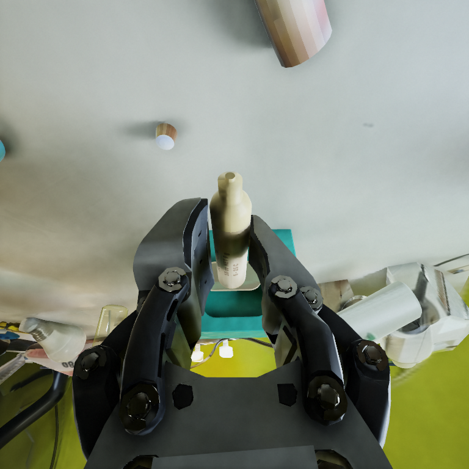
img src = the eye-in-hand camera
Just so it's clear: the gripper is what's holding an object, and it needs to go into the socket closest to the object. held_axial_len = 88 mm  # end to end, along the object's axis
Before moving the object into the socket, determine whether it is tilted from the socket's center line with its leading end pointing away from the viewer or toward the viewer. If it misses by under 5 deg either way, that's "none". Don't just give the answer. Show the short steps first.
Leading end at [231, 276]
50 mm back along its center line: [231, 233]
If it were straight, that would be at [231, 233]
The difference has a component of 0.3 px away from the viewer
At about 1.64 px/mm, that's 0.3 / 1.64 = 0.2 mm
Its rear end leans asin(0.2 / 50) = 0° that way
Answer: none

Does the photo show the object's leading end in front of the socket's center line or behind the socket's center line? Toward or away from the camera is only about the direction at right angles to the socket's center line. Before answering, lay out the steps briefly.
Leading end at [231, 276], socket at [235, 298]
Gap along the axis ≈ 1.0 mm
Pushed straight in, it lands at [231, 276]
Its miss has a component of 21.5 px away from the viewer
Scale that way ≈ 1.44 px/mm
Offset = 21.5 / 1.44 = 14.9 mm
Answer: behind

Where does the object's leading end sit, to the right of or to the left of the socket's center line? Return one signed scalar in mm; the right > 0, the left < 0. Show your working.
Leading end at [231, 276], socket at [235, 298]
Gap along the axis ≈ 1.0 mm
Pushed straight in, it lands at [231, 276]
Its miss has a component of 3.9 px to the left
Scale that way ≈ 1.53 px/mm
Offset = 3.9 / 1.53 = 2.5 mm
Answer: -2.5

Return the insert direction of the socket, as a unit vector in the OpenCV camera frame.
[0.00, 0.57, 0.82]

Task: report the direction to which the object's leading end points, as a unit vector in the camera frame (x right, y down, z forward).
[0.00, 0.57, 0.82]

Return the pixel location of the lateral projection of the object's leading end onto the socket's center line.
[235, 297]
